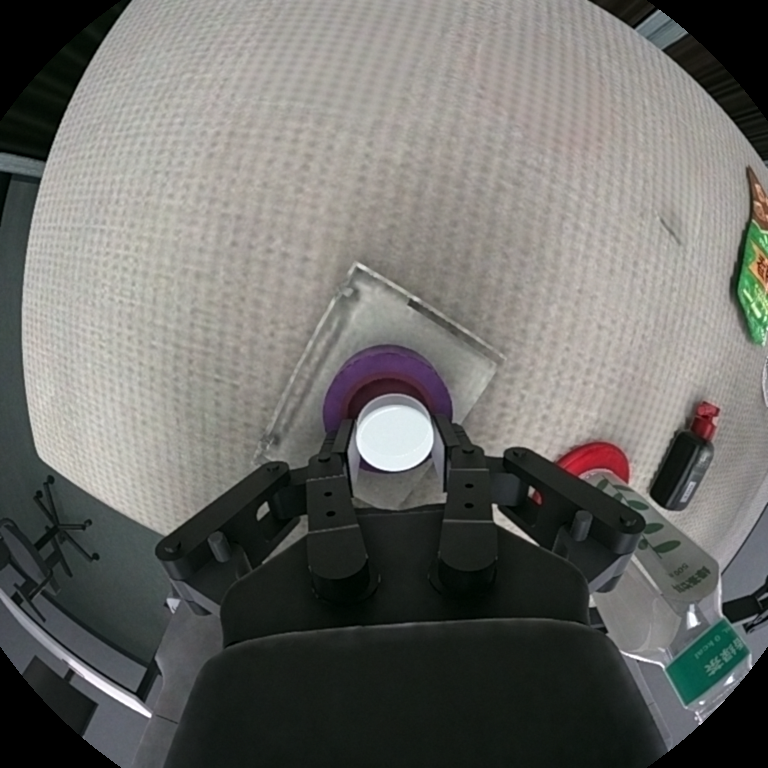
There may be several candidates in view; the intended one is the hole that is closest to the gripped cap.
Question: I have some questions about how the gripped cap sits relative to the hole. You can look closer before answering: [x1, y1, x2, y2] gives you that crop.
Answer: [290, 330, 470, 510]
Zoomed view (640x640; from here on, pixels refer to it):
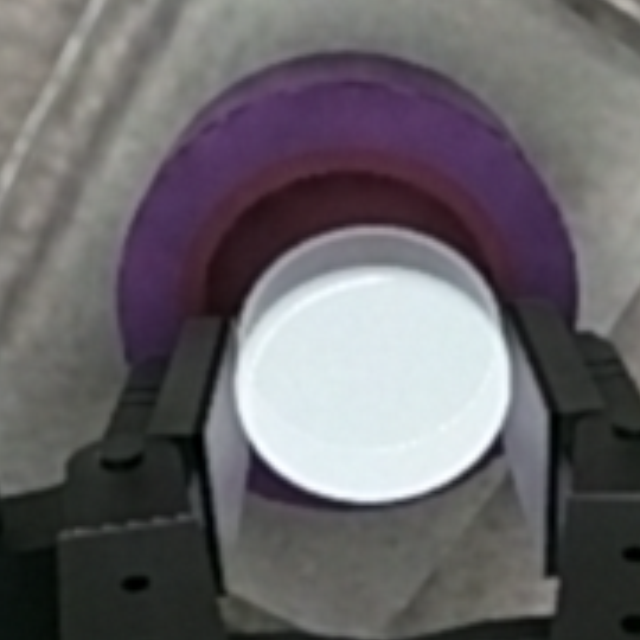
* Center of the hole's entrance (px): (348, 314)
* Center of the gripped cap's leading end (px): (370, 346)
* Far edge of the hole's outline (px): (357, 444)
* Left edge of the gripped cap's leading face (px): (239, 354)
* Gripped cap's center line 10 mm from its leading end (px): (373, 383)
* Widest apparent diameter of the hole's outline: 296 px
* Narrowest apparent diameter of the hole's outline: 272 px
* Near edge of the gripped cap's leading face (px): (363, 227)
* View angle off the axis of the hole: 22.2°
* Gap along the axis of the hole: 4.2 mm
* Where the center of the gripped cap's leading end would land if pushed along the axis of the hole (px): (369, 334)
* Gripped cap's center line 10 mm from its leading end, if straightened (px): (372, 376)
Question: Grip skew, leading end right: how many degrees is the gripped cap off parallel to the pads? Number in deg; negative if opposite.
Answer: -0.5
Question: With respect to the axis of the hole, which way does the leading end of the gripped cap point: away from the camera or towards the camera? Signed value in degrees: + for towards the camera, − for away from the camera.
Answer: 6.5
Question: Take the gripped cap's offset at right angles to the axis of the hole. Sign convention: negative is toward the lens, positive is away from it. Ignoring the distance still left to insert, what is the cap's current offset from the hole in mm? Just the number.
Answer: 3.4
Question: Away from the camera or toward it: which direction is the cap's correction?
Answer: Toward the camera.
